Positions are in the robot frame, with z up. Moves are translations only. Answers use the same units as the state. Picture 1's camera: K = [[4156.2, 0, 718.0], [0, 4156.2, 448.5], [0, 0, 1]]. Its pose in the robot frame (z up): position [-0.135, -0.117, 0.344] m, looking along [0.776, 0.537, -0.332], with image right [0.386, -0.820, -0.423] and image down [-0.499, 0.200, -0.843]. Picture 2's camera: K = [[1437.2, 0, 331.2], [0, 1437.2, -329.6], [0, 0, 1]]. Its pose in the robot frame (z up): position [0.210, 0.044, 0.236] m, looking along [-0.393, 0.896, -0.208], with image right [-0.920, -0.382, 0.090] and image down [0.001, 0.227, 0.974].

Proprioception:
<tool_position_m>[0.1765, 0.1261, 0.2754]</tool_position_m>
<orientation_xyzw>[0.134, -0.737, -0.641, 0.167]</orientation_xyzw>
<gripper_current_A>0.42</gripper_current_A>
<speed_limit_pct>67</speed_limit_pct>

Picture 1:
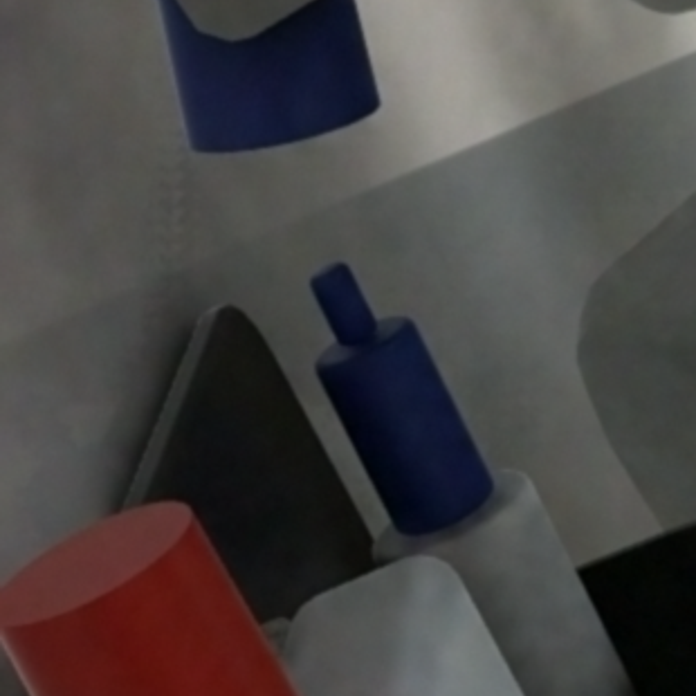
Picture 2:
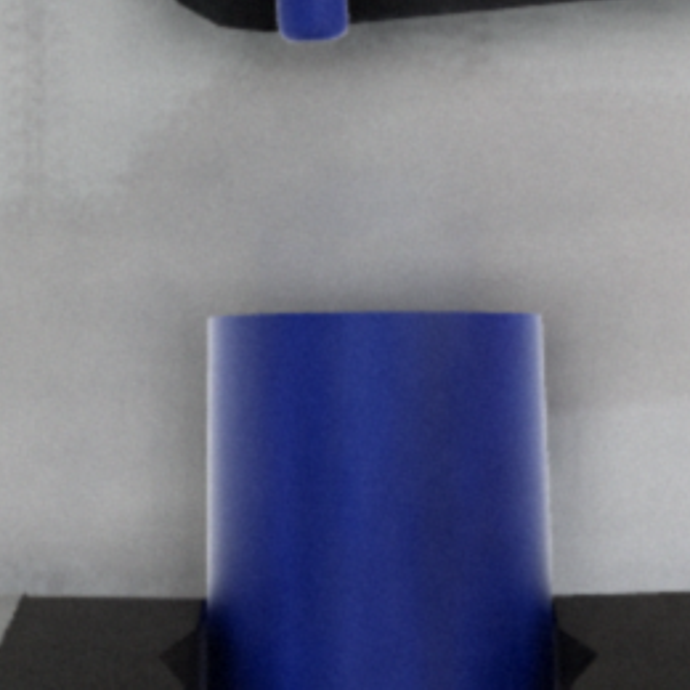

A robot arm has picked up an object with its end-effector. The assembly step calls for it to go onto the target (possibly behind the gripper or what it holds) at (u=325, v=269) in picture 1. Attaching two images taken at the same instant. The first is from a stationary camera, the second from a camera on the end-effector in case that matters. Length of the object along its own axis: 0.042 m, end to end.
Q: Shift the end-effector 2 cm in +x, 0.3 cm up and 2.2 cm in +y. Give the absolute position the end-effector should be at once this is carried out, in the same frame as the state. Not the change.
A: [0.1965, 0.1481, 0.2784]
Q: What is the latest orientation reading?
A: [0.134, -0.737, -0.641, 0.167]
